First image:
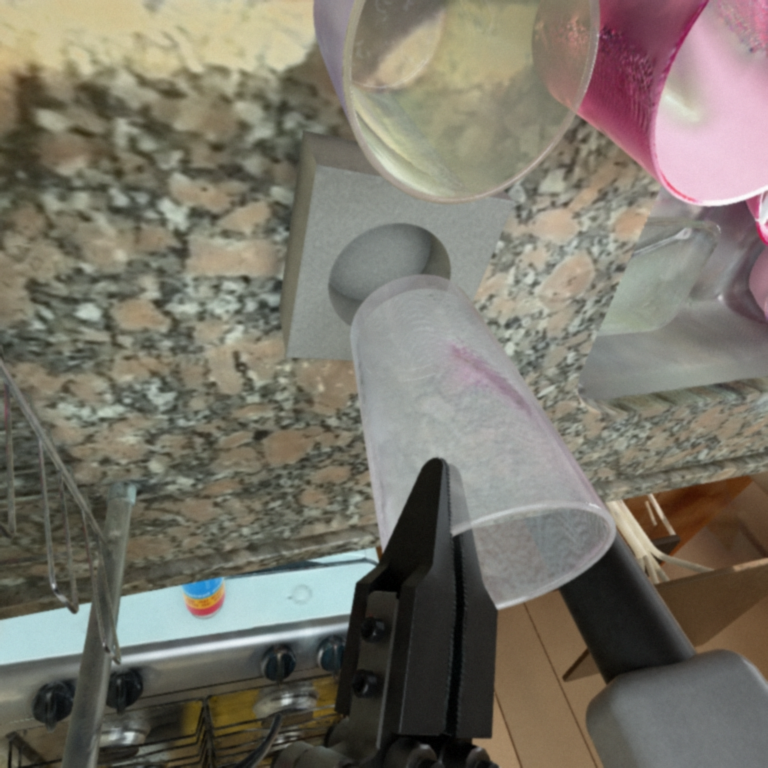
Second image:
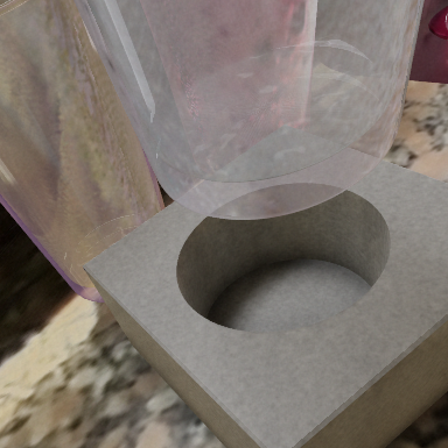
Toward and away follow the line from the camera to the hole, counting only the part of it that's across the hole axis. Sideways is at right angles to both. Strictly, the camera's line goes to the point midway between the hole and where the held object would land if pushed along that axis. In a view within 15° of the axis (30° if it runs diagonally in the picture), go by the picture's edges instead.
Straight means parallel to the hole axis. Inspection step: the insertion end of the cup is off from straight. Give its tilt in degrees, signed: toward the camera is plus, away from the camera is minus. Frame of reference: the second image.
-3°
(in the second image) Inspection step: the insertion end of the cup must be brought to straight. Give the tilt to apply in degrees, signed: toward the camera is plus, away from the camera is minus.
3°
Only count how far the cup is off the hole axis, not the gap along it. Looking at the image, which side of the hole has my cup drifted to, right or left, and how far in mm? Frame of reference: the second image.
Right, 3 mm
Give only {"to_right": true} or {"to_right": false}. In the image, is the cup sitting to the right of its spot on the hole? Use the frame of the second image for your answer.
{"to_right": true}
